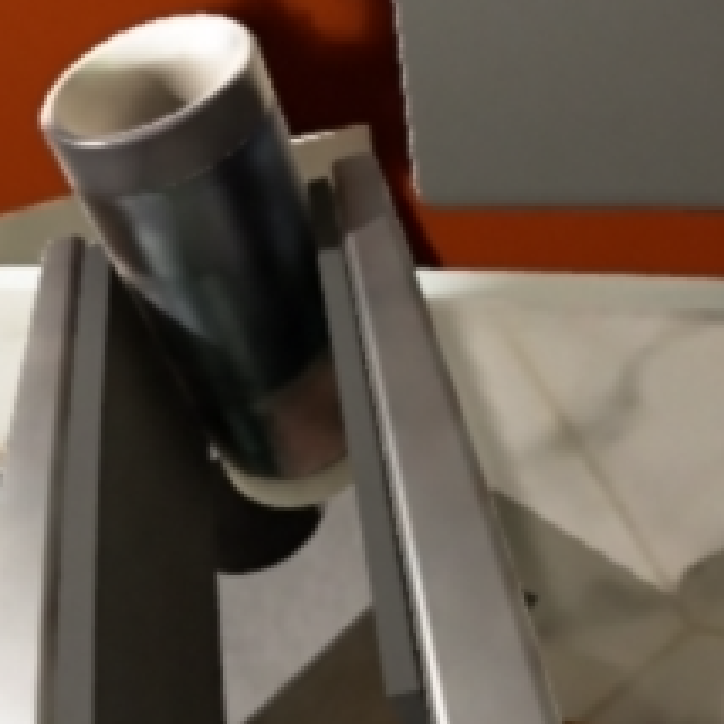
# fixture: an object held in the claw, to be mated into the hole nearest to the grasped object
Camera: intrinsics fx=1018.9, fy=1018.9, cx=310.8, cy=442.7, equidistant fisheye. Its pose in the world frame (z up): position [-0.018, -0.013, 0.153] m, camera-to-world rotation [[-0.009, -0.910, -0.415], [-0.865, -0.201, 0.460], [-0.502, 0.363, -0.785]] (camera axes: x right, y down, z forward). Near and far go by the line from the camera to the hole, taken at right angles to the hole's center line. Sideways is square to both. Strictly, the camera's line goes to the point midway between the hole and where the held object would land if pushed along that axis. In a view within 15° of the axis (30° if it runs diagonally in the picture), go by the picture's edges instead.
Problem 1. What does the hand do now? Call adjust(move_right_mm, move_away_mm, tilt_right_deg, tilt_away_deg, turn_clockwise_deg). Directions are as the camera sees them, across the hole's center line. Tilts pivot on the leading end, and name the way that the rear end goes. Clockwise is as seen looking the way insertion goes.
adjust(-10.0, 13.5, 0, 2, 0)
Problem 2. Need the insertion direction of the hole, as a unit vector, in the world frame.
[-0.87, 0.00, -0.49]
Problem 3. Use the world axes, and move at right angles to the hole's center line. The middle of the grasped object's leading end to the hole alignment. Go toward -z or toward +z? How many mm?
1.4 mm -z
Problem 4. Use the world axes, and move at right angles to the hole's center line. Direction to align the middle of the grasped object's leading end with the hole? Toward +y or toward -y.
+y
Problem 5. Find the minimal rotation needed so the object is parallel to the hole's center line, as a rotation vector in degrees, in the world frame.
[0, 1, 1]
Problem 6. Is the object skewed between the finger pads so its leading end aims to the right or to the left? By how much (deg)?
0.0 degrees
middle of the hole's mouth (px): (249, 505)
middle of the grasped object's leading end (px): (303, 440)
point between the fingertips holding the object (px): (249, 309)
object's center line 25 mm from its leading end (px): (239, 292)
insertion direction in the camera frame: [0.26, 0.61, 0.75]
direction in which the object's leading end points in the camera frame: [0.25, 0.59, 0.77]
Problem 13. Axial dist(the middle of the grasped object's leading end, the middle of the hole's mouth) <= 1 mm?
no
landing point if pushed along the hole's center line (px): (347, 544)
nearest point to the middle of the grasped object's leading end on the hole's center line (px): (195, 404)
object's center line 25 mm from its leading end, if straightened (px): (238, 287)
